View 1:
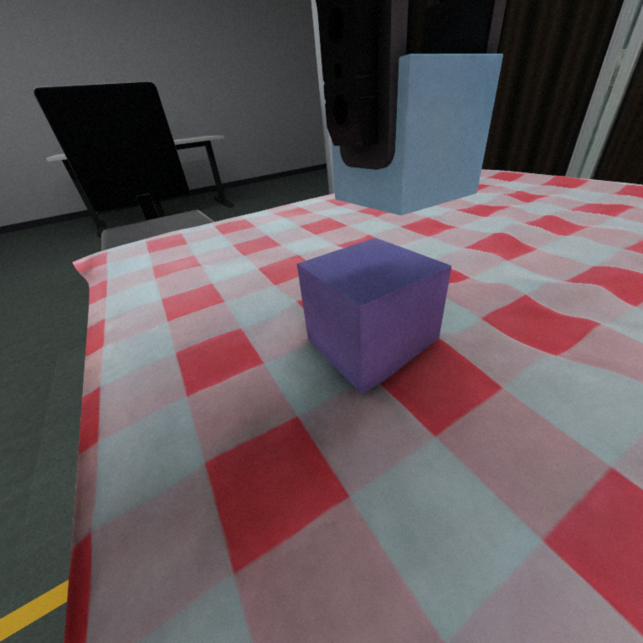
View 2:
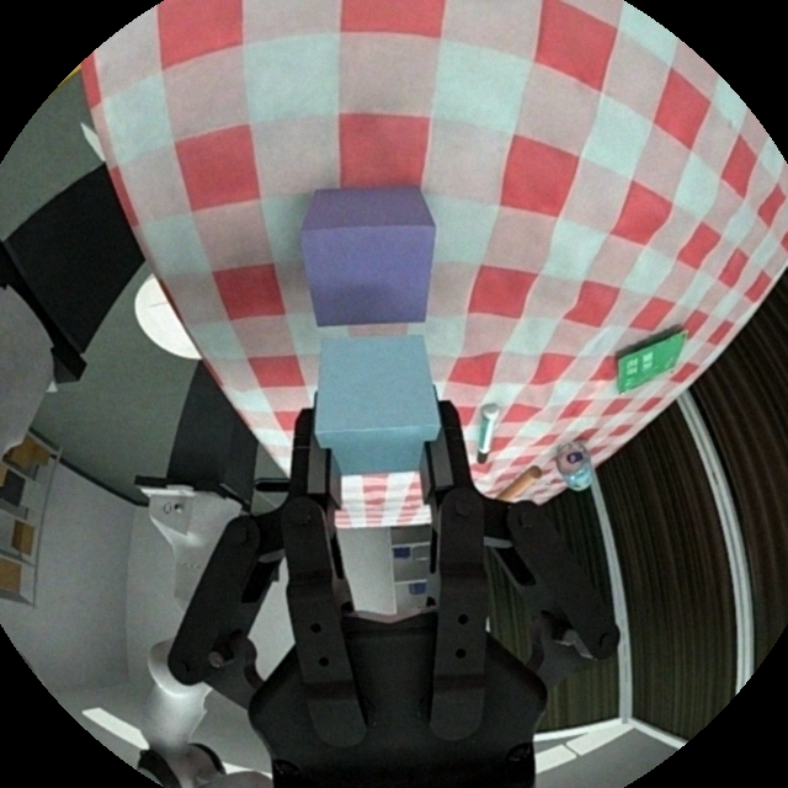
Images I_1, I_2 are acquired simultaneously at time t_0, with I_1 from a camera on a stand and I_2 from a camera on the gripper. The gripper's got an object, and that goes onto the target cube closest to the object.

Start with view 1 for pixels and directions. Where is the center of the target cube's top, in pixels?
(369, 264)
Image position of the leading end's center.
(402, 196)
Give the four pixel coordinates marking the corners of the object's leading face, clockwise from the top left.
(334, 199), (402, 183), (477, 193), (401, 216)
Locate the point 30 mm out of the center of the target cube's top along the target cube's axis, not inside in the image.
(369, 195)
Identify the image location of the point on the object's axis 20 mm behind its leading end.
(405, 130)
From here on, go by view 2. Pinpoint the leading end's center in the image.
(373, 368)
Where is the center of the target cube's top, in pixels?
(369, 281)
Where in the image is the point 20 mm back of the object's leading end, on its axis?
(376, 413)
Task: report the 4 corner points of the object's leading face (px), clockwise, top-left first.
(321, 338), (423, 333), (415, 392), (334, 396)
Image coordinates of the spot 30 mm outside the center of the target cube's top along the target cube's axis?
(371, 332)
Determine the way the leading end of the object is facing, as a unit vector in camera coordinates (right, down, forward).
[-0.08, -0.82, 0.56]
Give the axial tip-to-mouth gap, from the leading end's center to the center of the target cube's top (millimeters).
31.8
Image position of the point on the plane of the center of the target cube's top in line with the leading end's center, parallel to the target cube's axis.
(371, 313)
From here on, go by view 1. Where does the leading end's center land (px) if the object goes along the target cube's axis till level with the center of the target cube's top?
(397, 276)
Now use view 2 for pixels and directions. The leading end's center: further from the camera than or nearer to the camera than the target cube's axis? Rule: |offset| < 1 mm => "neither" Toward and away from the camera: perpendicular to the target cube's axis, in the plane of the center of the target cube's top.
further
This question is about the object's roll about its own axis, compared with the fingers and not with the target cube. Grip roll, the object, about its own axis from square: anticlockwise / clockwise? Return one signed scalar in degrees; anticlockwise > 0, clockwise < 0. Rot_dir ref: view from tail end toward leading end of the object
-1
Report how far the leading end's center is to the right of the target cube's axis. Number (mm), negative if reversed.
+0.4
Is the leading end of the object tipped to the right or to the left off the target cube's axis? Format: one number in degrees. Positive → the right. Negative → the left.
-1
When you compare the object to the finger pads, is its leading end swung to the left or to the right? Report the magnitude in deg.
1° left
